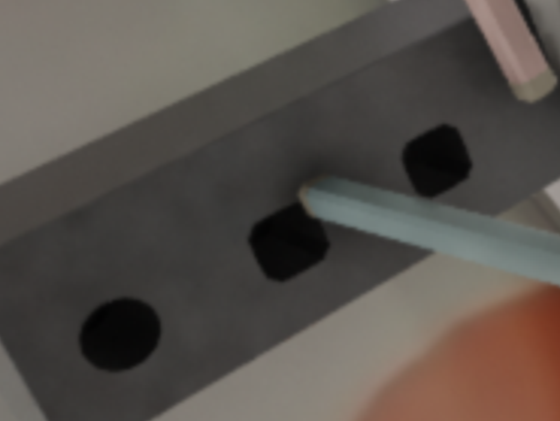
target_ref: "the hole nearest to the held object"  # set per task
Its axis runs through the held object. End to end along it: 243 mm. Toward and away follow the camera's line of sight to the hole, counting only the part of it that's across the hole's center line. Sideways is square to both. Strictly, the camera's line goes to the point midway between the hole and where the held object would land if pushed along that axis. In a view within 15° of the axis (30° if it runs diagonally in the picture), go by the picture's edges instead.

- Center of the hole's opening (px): (289, 242)
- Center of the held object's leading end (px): (318, 195)
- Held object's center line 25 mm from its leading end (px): (373, 210)
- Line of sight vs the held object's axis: 21°
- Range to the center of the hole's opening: 31.5 cm
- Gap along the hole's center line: 1 mm
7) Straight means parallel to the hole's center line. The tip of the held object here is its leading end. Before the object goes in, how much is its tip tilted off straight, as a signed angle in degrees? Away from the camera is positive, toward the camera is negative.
+4°
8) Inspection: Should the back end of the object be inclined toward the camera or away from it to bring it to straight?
The back end should be inclined 4° away from the camera.
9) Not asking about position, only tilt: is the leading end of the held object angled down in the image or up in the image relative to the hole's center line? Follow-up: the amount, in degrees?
2° down
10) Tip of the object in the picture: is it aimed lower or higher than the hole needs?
lower
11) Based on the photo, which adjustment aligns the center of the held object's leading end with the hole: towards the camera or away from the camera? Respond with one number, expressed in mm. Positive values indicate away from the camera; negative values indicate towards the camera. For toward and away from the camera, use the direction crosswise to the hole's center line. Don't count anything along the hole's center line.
-1
